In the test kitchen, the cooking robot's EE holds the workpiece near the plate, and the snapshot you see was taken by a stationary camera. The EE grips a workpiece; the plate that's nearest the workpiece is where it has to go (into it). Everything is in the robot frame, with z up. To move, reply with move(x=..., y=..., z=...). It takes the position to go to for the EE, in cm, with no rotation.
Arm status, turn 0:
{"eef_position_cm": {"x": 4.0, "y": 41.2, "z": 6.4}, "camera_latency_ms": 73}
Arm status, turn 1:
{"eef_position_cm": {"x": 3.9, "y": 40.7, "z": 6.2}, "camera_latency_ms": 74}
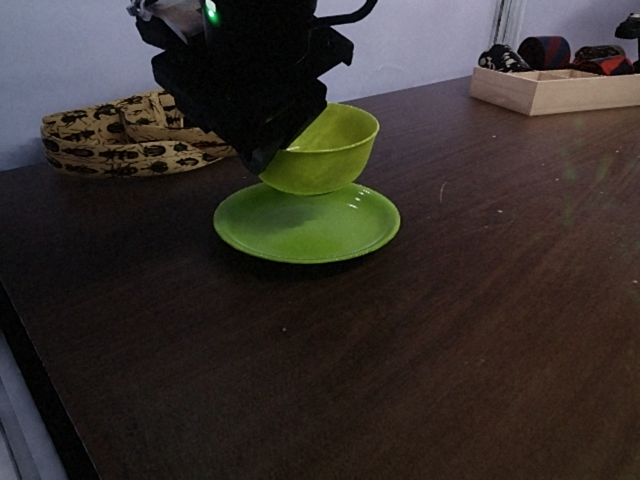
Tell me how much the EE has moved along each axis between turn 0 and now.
{"x": -0.1, "y": -0.5, "z": -0.2}
